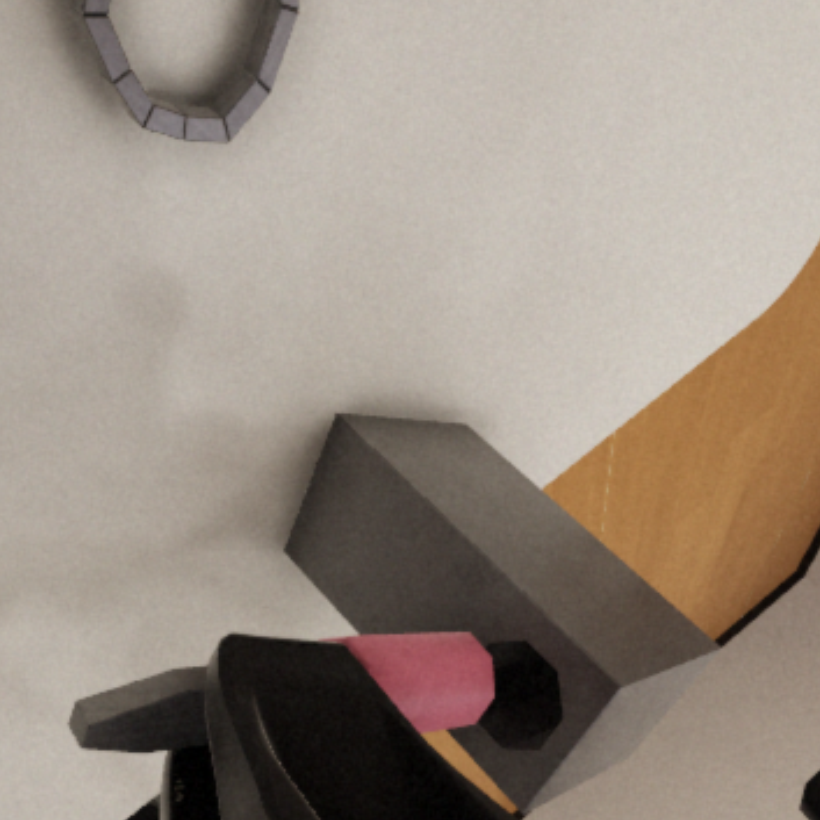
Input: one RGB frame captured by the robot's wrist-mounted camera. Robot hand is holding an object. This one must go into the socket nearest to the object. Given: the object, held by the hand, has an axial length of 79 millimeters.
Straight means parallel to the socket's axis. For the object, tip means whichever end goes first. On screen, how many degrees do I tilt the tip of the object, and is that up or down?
7°, up
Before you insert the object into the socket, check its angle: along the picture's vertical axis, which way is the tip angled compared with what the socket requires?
Down
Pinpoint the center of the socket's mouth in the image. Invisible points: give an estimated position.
(513, 696)
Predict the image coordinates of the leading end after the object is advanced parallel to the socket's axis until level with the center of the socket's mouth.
(495, 668)
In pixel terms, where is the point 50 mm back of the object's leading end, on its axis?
(260, 699)
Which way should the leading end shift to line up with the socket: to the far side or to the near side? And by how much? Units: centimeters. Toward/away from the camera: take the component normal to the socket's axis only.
near side, 0.26 cm
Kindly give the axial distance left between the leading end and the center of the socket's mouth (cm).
1.20 cm
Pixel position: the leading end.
(460, 678)
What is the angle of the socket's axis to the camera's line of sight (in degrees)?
38 degrees
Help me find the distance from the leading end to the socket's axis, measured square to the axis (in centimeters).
0.75 cm
